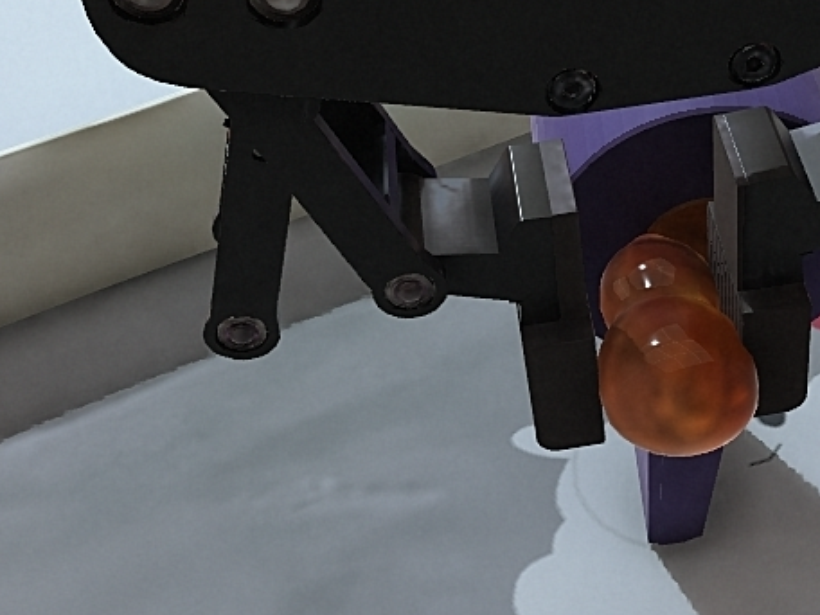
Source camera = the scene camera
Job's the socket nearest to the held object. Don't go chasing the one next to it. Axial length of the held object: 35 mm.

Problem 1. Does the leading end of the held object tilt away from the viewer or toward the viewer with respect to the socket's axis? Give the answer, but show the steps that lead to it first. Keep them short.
If it were straight, the held object would be seen about 42° from end-on
It's seen about 34° from end-on
Its rear end leans 42 - 34 = 8° toward the viewer, so its leading end points away from the viewer
Answer: Away
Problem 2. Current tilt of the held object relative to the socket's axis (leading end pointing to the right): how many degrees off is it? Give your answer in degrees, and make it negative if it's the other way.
-1
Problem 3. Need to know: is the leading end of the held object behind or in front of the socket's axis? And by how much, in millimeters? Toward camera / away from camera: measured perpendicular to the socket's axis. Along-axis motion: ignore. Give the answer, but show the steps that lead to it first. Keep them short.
Leading end at (648, 243), socket at (711, 245)
Gap along the axis ≈ 0.0 mm
Pushed straight in, it lands at (648, 243)
Its miss has a component of 14.5 px toward the viewer
Scale that way ≈ 5.74 px/mm
Offset = 14.5 / 5.74 = 2.5 mm
Answer: In front, 2.5 mm
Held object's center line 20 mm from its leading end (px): (669, 339)
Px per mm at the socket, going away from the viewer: 5.7
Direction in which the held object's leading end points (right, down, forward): [-0.11, -0.52, 0.85]
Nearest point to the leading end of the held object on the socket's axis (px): (711, 245)
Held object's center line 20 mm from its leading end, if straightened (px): (669, 357)
